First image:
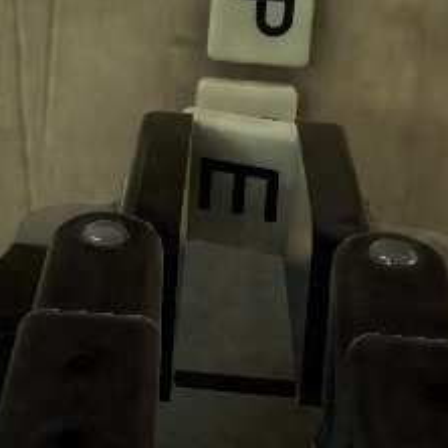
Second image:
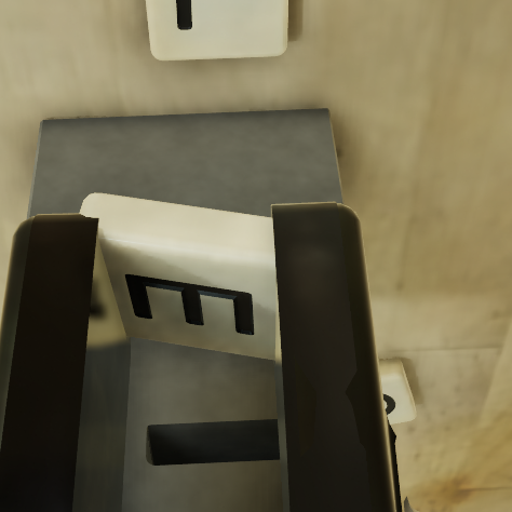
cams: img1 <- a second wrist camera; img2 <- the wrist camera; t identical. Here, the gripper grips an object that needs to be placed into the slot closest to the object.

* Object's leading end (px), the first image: (235, 242)
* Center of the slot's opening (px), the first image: (241, 384)
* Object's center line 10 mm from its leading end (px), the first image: (240, 179)
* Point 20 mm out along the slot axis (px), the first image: (253, 253)
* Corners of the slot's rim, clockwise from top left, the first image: (174, 369), (307, 382), (310, 399), (174, 386)
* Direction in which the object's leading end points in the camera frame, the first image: [-0.05, 0.96, 0.29]
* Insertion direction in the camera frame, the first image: [-0.08, 0.99, 0.13]
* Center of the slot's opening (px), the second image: (232, 441)
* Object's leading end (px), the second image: (200, 330)
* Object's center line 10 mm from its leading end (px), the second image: (193, 280)
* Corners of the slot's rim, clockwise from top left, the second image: (146, 425), (317, 417), (321, 457), (145, 466)
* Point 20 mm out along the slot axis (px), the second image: (228, 338)
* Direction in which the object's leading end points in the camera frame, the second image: [0.03, 0.56, 0.83]
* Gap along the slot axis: 21.4 mm
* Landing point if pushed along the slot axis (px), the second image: (208, 441)
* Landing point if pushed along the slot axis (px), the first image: (222, 382)
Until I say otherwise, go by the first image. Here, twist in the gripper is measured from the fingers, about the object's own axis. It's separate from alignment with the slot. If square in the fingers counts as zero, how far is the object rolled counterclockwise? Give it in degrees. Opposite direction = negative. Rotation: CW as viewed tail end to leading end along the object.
-12.5
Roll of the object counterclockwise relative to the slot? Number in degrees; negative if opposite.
-13.5
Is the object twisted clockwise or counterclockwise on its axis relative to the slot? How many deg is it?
13.5 deg clockwise
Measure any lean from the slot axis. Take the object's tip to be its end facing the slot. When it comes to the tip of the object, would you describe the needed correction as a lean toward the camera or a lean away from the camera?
Toward
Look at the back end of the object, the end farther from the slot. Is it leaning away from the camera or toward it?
Toward it
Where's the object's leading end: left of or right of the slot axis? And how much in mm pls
2.8 mm left
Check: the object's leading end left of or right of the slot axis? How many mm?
2.8 mm left
